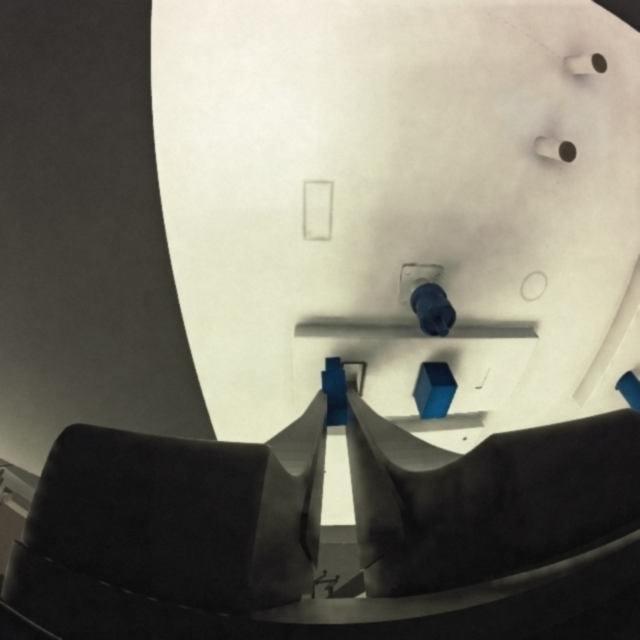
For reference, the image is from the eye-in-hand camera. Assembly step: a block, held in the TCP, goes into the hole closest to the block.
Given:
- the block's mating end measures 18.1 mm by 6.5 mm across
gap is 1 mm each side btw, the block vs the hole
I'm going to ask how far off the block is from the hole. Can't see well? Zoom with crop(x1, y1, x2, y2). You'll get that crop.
crop(280, 300, 410, 430)
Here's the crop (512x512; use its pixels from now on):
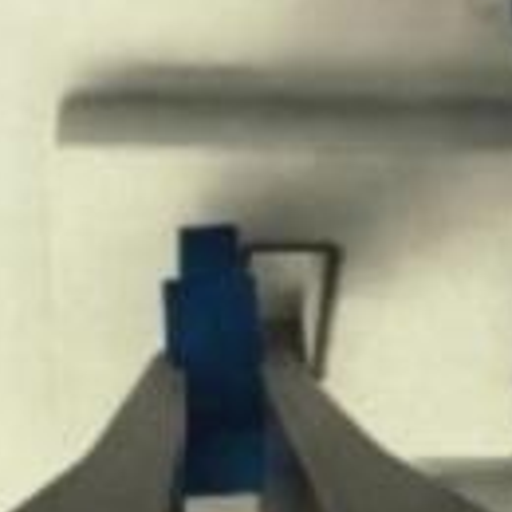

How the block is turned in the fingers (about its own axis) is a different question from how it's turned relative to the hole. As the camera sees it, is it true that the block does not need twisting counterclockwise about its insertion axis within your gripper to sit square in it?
Yes

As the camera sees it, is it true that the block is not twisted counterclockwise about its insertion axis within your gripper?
No

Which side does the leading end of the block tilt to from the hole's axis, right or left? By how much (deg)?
0.6 degrees right

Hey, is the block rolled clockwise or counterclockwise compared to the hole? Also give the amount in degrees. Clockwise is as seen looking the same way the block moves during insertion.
7.9 degrees counterclockwise

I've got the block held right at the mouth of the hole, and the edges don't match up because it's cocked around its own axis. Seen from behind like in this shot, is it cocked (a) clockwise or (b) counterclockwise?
b

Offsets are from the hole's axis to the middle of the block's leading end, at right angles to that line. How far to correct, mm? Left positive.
-7.2 mm

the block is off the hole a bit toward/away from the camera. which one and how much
toward, 6.5 mm

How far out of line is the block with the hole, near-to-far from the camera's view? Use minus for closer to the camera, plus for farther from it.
-6.5 mm

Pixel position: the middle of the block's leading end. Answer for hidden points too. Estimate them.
(215, 286)

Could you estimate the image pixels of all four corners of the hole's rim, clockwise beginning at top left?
(250, 253), (329, 253), (311, 379), (239, 380)

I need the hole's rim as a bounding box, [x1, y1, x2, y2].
[239, 253, 329, 380]

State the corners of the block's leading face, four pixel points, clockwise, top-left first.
(177, 227), (237, 221), (249, 340), (194, 345)

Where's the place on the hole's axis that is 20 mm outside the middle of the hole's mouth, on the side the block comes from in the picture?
(297, 453)

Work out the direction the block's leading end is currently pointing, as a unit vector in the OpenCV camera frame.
[0.01, -0.54, 0.84]

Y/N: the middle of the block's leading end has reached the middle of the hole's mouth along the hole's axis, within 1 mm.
yes

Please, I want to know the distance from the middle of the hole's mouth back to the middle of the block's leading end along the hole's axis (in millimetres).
0.3

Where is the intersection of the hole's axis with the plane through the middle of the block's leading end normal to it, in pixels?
(282, 321)

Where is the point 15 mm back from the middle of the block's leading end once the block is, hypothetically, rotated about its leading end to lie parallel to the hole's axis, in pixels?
(221, 385)

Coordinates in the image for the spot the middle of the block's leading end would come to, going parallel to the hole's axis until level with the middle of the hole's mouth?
(215, 284)

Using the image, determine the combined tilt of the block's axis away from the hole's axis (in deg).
0.9
